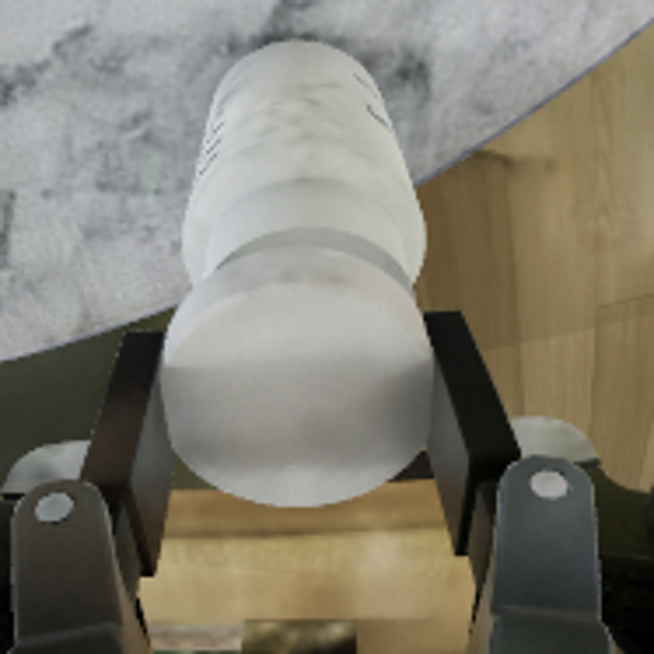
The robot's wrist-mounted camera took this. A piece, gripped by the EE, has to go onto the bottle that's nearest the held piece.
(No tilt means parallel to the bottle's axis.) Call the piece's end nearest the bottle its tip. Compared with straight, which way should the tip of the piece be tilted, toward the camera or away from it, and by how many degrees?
Toward the camera, 8°
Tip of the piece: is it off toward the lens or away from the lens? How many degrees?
Away from the lens, 8°
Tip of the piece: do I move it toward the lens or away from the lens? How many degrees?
Toward the lens, 8°
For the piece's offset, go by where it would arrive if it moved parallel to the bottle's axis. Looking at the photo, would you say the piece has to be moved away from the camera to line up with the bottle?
No
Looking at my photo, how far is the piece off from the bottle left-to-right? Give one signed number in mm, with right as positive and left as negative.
-2.3 mm
